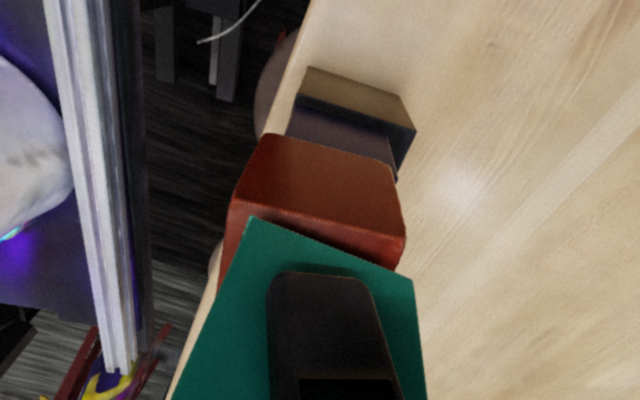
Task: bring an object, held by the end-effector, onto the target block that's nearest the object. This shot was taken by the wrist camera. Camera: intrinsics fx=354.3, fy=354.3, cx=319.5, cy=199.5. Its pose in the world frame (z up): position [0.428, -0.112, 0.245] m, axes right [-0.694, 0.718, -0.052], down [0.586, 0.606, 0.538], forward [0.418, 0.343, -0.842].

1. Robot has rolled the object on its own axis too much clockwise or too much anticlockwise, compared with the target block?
clockwise
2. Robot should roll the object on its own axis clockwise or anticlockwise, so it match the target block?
anticlockwise
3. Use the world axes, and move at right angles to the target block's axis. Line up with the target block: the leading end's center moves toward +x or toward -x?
+x
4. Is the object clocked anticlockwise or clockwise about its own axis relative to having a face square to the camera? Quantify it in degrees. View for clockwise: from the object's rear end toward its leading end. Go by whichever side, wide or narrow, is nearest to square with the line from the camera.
Clockwise, 13 degrees
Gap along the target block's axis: 7.6 mm
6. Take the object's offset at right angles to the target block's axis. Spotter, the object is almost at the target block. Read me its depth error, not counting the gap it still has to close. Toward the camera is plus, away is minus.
+2.5 mm
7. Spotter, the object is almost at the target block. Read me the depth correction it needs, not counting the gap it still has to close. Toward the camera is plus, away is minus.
-2.5 mm
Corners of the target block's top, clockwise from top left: (228, 196), (411, 241), (355, 348), (210, 318)
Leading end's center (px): (301, 297)
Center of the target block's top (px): (301, 283)
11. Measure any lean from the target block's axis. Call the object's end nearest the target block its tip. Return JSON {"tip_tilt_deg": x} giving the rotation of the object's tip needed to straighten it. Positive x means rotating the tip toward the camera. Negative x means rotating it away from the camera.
{"tip_tilt_deg": -4}
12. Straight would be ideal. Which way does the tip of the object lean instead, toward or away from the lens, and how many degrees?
Toward the lens, 4°
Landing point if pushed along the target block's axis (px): (304, 278)
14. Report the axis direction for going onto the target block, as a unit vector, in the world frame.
[0.00, 0.00, -1.00]
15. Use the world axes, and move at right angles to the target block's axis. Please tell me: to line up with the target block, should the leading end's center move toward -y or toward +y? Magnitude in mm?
+y, 1.0 mm
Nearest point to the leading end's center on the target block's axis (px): (298, 303)
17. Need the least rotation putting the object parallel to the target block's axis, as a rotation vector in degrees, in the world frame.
[-1, -5, 0]
